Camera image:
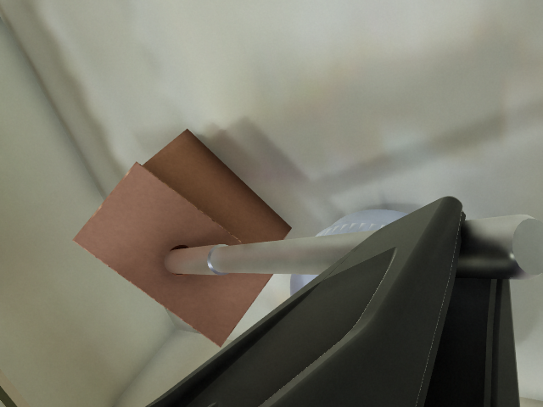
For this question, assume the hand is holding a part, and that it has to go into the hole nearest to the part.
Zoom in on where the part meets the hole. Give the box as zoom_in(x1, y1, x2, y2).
zoom_in(130, 210, 230, 310)
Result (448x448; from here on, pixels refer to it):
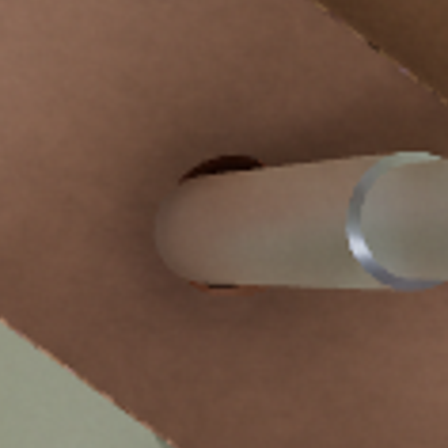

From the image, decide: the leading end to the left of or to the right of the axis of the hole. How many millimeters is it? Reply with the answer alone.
Left, 2 mm

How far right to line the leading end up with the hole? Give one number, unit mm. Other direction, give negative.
+2

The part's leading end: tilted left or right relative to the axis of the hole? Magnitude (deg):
Left, 11 deg

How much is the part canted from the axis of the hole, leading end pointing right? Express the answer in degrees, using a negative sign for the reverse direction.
-11

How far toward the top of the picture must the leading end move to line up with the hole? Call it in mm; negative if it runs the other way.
0

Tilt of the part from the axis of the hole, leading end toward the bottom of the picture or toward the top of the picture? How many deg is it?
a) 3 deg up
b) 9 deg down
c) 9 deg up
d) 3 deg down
d

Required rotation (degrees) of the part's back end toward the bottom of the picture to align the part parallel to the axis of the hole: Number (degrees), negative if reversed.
+3
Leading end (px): [206, 229]
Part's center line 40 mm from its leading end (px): [364, 222]
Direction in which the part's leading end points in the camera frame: [-0.40, 0.10, 0.91]
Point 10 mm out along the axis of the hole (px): [243, 232]

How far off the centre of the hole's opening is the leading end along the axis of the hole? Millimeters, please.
Unclear when looking along the axis: about 0 to 16 mm. A side view would settle it.
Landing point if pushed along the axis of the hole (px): [205, 228]
